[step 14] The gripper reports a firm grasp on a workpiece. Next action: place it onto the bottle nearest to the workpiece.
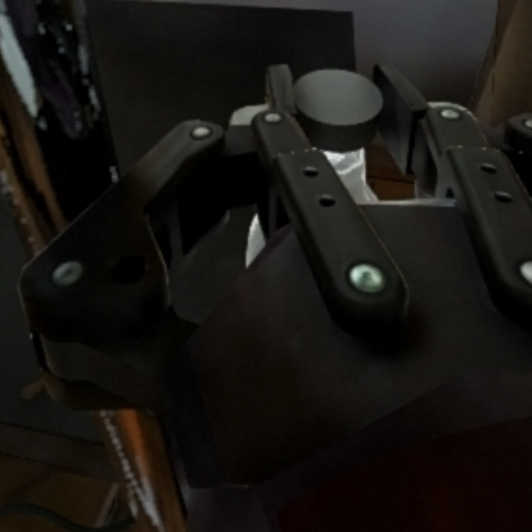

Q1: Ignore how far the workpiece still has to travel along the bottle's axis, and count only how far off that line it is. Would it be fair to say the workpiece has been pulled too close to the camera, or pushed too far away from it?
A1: pushed
